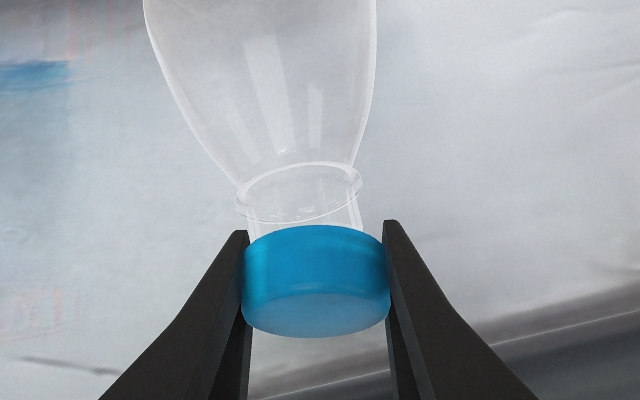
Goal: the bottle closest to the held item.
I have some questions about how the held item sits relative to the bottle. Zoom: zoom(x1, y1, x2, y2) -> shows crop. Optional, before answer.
zoom(160, 110, 420, 370)
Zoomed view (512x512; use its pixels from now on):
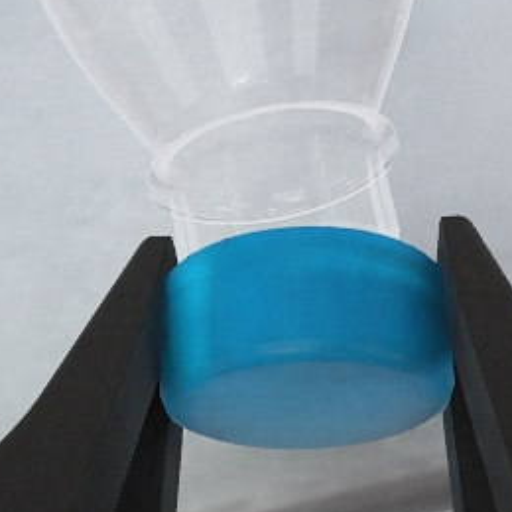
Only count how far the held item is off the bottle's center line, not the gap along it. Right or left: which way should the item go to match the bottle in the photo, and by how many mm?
Left, 0.6 mm
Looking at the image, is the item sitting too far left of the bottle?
No
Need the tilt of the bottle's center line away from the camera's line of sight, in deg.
71
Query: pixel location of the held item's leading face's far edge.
(312, 344)
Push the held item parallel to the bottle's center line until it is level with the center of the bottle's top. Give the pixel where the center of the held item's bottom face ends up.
(299, 265)
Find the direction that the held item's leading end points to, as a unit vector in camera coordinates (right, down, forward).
[-0.03, -0.85, 0.52]
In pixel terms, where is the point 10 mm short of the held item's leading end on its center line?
(307, 372)
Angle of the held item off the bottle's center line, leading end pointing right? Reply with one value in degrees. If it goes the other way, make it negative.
9
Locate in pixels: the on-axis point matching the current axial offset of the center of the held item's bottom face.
(299, 292)
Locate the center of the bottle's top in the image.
(294, 266)
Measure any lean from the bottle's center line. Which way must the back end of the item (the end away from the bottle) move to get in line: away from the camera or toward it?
Away from the camera
